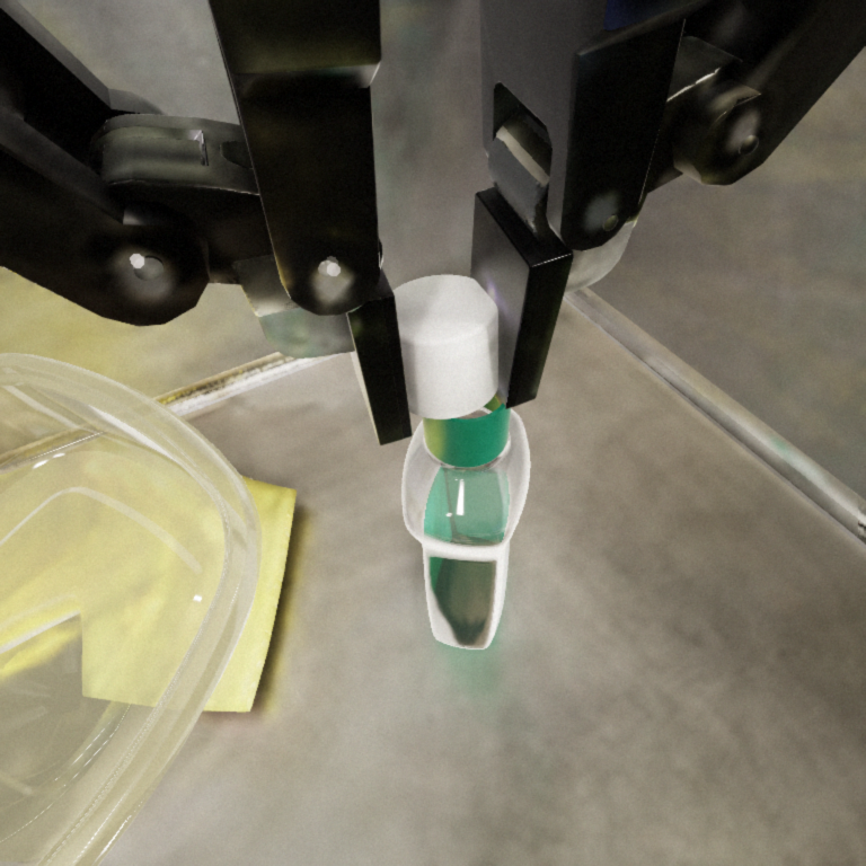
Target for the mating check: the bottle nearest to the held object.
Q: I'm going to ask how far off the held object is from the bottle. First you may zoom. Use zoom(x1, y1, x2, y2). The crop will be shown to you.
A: zoom(350, 260, 570, 480)
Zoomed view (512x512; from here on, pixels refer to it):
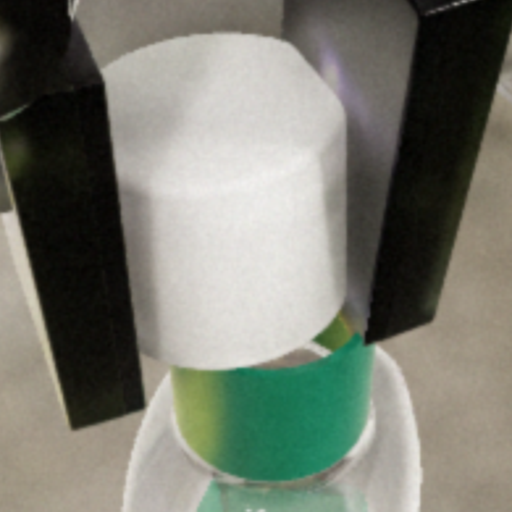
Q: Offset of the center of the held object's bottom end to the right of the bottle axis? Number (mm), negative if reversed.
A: -4
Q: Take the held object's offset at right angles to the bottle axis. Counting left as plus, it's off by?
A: 4 mm
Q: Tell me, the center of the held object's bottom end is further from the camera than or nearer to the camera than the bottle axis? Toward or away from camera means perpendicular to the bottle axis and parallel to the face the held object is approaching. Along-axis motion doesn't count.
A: further
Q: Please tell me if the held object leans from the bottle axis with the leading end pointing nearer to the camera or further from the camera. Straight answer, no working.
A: nearer
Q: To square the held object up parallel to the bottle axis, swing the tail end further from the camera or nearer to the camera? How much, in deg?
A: nearer, 4.2 degrees
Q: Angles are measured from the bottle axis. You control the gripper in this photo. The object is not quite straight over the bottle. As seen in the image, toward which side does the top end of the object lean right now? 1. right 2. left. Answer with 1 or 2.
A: 2
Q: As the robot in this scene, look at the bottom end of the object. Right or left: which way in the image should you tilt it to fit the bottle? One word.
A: left
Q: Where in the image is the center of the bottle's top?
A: [269, 292]
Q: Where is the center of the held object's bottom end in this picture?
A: [223, 280]
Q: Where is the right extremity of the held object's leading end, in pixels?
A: [349, 271]
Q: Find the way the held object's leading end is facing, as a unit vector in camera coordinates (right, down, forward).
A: [0.11, 0.67, 0.73]
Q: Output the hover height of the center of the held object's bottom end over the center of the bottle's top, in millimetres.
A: 1 mm
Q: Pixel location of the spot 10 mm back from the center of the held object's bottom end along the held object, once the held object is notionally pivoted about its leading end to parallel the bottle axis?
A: [218, 197]
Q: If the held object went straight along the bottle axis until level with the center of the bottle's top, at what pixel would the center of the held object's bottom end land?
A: [223, 288]
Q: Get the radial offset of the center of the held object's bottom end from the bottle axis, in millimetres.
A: 4 mm
